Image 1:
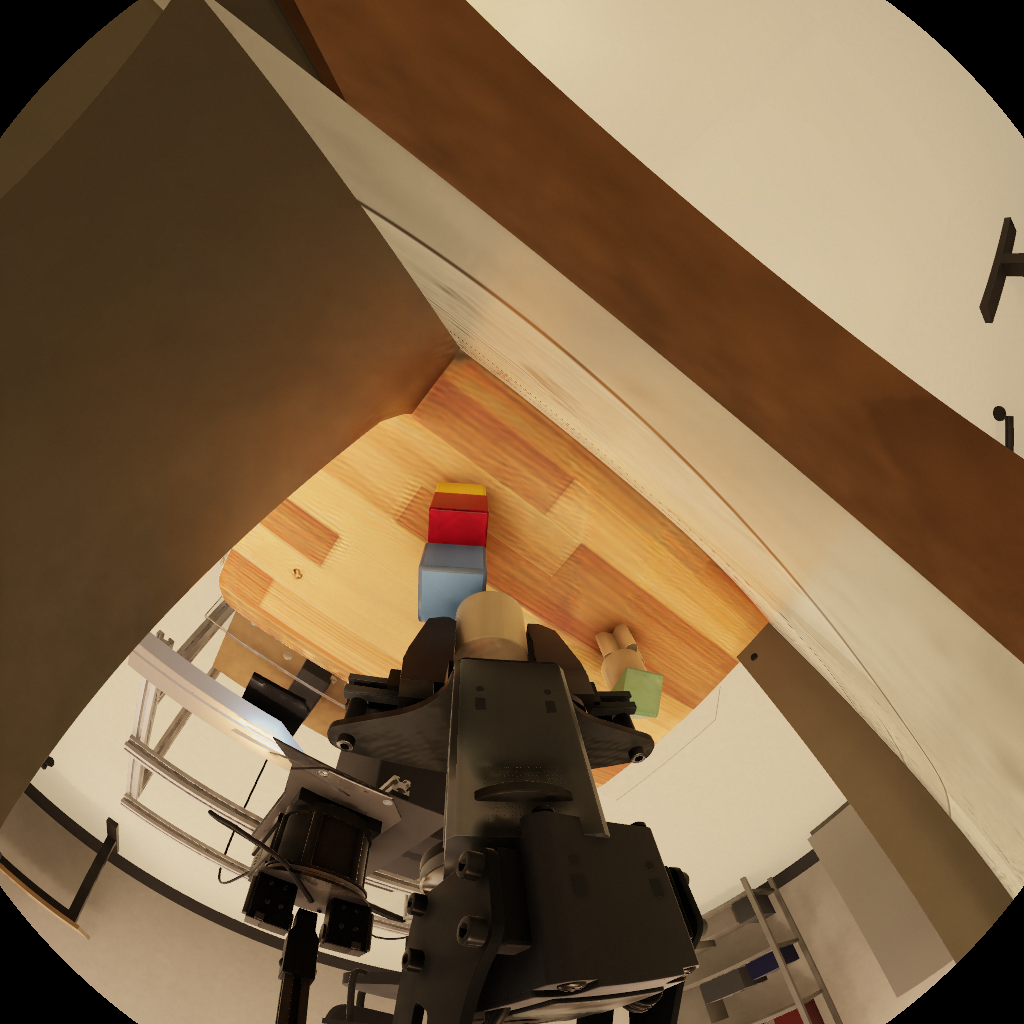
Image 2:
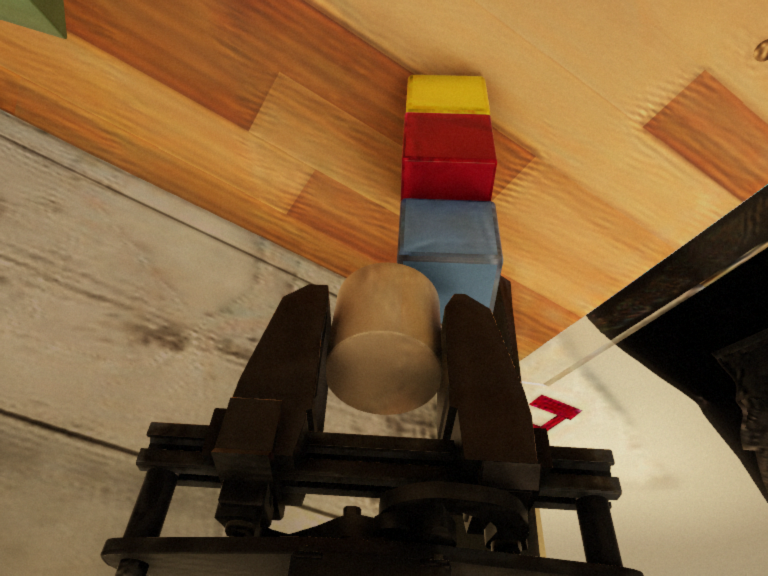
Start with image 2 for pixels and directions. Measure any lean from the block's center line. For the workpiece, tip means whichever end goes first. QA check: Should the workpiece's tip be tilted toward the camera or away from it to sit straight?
The tip should be tilted 8° toward the camera.
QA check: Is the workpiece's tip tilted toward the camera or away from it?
The tip is tilted 8° away from the camera.
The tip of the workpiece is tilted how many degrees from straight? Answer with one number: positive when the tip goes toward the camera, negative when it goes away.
-8°
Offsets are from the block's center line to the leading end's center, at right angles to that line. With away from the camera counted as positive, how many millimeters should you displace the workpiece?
4.1 mm
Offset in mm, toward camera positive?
4.1 mm
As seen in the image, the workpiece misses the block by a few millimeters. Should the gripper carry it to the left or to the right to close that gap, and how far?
To the right, 17.0 mm
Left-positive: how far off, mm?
17.0 mm
